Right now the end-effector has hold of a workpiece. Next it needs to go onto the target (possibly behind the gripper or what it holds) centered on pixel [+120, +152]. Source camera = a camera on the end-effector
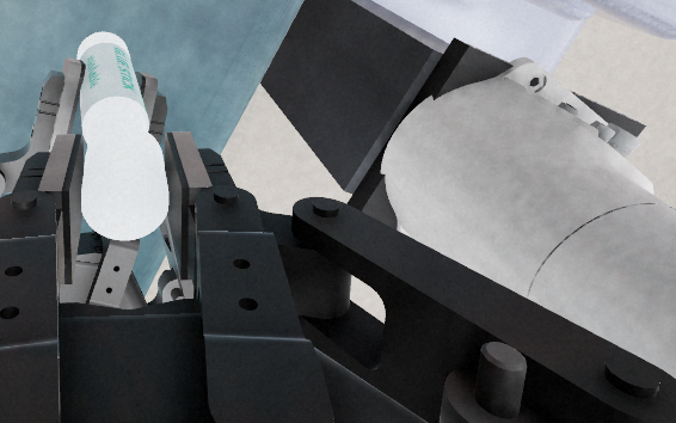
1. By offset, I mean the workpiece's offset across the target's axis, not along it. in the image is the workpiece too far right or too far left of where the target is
too far right
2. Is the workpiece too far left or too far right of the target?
right
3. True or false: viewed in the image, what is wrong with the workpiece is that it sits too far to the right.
True
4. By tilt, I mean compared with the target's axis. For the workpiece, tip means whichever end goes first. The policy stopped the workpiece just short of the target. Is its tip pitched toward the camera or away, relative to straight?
Its tip is pitched away from the camera.
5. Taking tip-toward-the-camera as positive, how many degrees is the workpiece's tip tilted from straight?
-6 degrees
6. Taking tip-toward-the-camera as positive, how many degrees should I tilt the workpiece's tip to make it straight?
6 degrees
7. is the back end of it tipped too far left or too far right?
left
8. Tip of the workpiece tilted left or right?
Right
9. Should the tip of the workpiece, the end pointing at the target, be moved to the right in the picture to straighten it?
No
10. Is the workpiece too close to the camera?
Yes.
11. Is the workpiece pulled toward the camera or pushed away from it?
pulled
